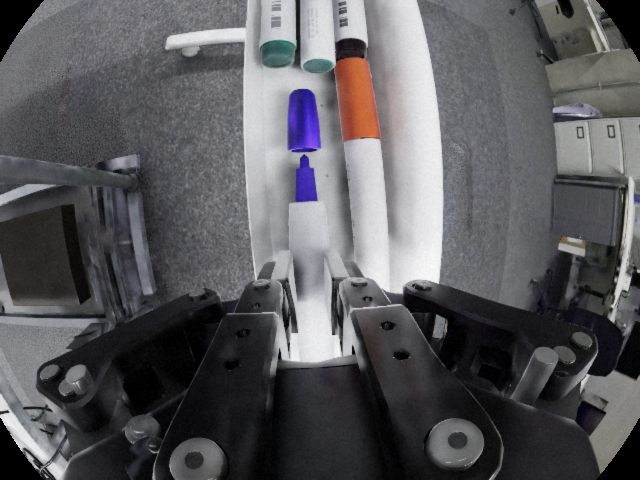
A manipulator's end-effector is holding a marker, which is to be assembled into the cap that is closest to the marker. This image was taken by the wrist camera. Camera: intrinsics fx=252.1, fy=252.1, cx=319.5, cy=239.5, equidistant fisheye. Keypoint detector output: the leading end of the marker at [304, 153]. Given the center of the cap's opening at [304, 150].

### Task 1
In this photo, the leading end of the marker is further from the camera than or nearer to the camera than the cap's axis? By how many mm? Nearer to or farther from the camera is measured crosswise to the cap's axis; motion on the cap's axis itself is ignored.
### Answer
Unclear from this view: probably between 8.0 mm nearer and 5.0 mm further. A closer look or another angle would help.
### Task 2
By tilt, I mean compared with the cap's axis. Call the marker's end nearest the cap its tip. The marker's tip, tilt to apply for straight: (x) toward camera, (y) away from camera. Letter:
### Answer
x
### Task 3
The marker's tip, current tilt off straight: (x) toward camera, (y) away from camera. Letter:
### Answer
y
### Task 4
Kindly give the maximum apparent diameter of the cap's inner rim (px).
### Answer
26 px
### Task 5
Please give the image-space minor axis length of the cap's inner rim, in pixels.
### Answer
4 px
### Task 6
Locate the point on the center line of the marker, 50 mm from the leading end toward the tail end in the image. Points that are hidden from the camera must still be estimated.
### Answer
[310, 265]
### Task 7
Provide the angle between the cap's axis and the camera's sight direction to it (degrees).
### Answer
81°
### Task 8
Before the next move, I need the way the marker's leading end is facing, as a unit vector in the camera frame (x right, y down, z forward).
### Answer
[-0.06, -0.99, -0.10]
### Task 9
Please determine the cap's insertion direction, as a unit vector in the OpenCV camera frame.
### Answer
[-0.05, -0.98, -0.20]
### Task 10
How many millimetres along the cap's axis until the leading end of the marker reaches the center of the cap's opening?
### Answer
1.6 mm
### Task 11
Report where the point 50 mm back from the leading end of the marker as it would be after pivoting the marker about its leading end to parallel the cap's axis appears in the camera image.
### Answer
[310, 262]
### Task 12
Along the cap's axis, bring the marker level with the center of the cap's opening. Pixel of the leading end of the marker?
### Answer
[303, 150]
